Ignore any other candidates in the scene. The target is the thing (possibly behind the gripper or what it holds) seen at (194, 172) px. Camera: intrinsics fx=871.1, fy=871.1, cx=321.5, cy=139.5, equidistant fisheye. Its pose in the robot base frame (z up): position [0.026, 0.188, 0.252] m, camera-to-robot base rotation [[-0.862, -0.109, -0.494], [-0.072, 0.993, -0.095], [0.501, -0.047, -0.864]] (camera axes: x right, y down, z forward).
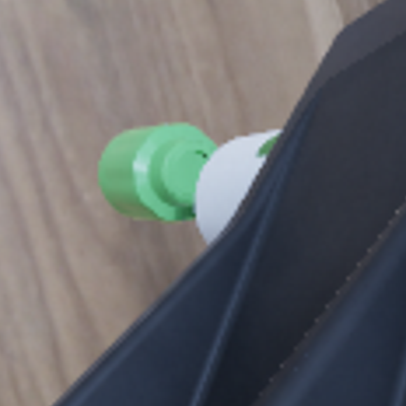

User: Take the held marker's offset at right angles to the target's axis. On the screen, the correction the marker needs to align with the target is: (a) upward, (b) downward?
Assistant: (a) upward
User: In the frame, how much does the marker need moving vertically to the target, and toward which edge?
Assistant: 4.4 mm, toward the top edge
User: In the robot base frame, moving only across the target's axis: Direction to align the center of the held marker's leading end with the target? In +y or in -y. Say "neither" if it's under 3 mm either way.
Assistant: -y
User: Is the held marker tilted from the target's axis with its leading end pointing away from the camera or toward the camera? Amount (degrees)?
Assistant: 0.9° toward
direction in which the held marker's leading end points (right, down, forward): [-0.51, 0.07, 0.85]
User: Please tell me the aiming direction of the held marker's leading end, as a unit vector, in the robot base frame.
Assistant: [0.01, 0.03, -1.00]
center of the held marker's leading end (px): (254, 203)
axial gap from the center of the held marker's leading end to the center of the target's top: 30.6 mm
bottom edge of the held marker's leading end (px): (256, 270)
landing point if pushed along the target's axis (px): (172, 199)
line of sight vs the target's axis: 21.7°
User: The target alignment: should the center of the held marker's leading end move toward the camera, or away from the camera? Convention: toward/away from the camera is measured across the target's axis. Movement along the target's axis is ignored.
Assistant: away
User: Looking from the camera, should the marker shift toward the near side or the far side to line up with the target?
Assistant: Far side
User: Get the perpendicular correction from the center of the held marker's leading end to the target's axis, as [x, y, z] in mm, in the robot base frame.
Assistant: [-3.4, -4.7, 0.0]
